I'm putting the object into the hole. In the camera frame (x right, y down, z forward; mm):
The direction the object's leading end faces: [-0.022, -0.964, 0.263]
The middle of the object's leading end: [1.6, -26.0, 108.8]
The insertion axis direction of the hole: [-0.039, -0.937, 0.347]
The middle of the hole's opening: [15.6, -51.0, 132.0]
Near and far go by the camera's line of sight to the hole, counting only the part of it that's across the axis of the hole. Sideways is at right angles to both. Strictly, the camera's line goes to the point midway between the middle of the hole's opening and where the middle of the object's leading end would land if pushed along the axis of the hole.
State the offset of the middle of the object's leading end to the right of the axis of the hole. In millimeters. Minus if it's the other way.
-13.6
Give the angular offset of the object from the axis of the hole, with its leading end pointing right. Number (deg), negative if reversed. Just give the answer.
2
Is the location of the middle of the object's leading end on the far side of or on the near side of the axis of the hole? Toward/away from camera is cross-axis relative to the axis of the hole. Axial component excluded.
Near side
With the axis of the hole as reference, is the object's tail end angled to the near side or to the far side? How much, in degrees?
5° to the far side
